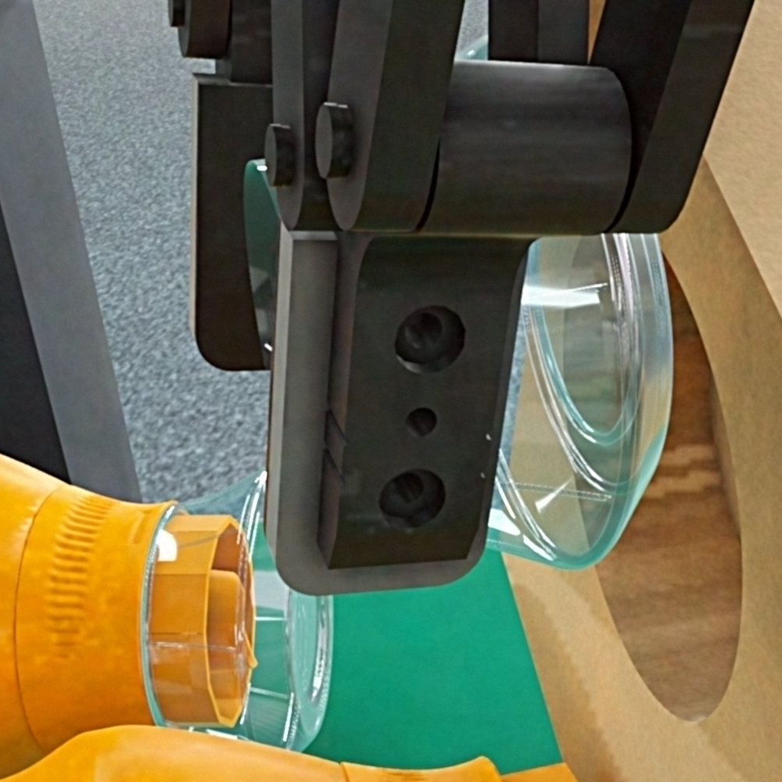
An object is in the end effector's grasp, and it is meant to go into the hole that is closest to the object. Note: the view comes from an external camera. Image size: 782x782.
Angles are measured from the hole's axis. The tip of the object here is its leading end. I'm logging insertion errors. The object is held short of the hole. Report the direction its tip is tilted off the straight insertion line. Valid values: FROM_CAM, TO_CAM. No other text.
FROM_CAM
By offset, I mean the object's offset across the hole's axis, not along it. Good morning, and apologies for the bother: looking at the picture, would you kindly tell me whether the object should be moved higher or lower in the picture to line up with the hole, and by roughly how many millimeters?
Lower, by 21.8 mm
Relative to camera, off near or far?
Near
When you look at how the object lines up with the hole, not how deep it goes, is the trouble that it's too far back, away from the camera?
No
